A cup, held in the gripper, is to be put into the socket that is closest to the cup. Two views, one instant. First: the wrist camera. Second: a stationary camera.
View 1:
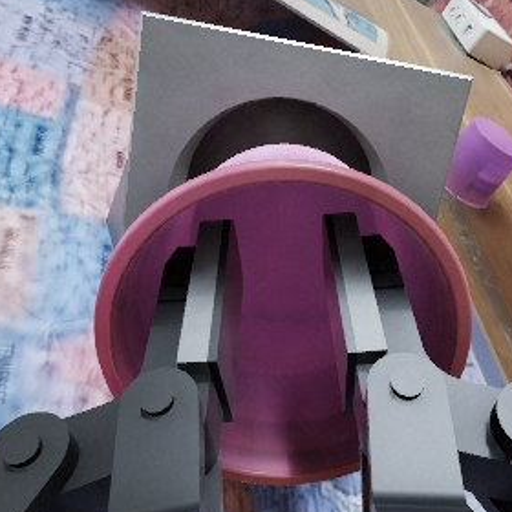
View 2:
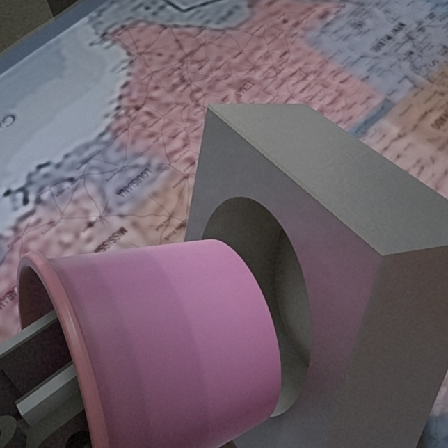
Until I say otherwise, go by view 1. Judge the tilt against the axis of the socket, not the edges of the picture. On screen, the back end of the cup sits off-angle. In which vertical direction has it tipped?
Down

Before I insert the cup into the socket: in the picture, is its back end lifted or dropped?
Dropped

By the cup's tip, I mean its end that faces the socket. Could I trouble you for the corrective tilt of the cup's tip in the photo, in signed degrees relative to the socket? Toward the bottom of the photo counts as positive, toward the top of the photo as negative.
+7°

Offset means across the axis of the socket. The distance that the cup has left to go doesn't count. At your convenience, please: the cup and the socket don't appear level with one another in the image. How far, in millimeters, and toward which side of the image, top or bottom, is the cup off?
Toward the bottom, 6.6 mm

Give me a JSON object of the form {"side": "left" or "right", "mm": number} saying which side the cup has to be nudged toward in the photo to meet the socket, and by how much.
{"side": "left", "mm": 1.1}
